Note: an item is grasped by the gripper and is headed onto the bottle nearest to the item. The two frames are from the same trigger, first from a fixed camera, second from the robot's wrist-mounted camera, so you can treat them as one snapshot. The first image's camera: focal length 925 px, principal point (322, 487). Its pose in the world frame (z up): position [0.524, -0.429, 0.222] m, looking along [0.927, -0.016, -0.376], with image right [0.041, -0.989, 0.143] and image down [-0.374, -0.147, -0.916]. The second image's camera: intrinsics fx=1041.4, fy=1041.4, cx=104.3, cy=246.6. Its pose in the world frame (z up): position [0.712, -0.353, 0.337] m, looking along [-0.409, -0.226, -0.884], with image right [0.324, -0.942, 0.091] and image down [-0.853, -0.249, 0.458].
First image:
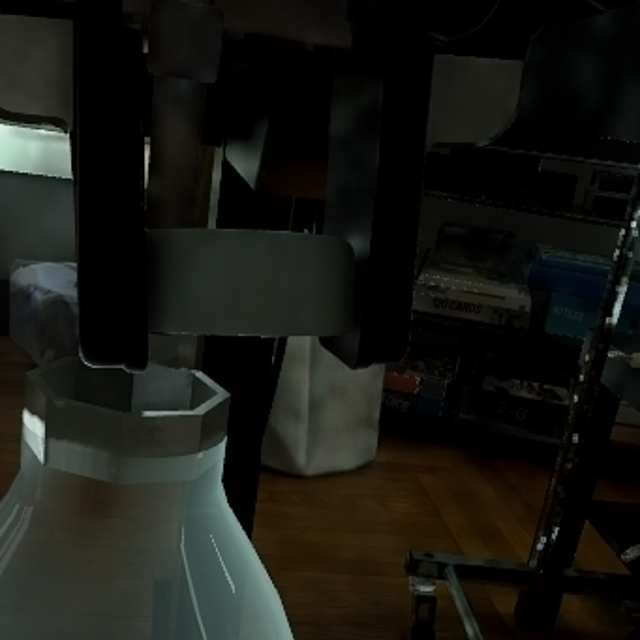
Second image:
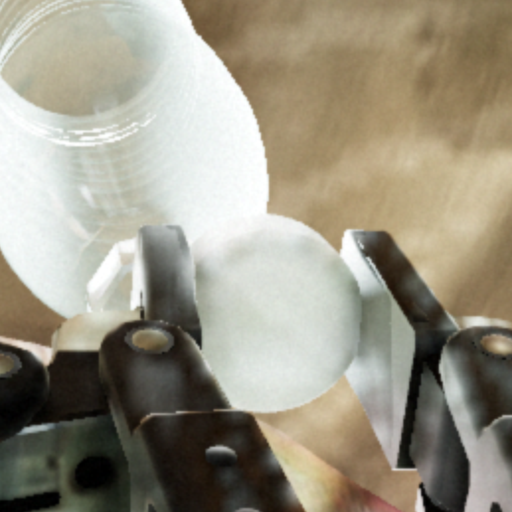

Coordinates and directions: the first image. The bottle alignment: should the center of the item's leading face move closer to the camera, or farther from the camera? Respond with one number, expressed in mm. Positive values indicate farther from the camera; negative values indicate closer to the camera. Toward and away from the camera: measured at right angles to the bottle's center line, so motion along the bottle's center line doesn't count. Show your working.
The first image: leading end at (239, 331), bottle at (129, 383)
The second image: leading end at (256, 301), bottle at (163, 316)
Let g be the gap along the axis, d the offset away from the first image's camera, and s the offset to the right in the first image
s ≈ 13.0 mm
In the first image it looks 7.9 mm out along the axis: 0.96 g + 0.29 d - 0.02 s = 7.9
In the second image it looks 1.6 mm out along the axis: 0.53 g - 0.77 d + 0.35 s = 1.6
Solving: g = 6.1 mm, d = 8.0 mm
=> -8.0
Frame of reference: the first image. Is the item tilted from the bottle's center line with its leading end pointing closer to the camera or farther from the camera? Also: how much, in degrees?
closer, 12°
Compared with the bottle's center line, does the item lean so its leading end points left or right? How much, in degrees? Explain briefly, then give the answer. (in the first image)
Leading end at (239, 331)
10 mm back along its center line: (239, 252)
If it were straight, that would be at (247, 254)
The difference has a component of 7.2 px left
At about 7.88 px/mm, that's 7.2 / 7.88 = 0.9 mm
Its tail end leans asin(0.9 / 10) = 5° that way, so its leading end points right
=> right, 5°
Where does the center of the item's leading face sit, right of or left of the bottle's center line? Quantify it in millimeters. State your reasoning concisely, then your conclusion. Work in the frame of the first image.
Leading end at (239, 331), bottle at (129, 383)
Gap along the axis ≈ 6.1 mm
Pushed straight on, it lands at (234, 375)
Its miss has a component of 103.1 px right
Scale that way ≈ 7.91 px/mm
Offset = 103.1 / 7.91 = 13.0 mm
=> right, 13.0 mm
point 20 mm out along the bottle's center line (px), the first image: (141, 216)
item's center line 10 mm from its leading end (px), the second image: (268, 322)
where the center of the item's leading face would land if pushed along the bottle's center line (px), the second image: (249, 283)
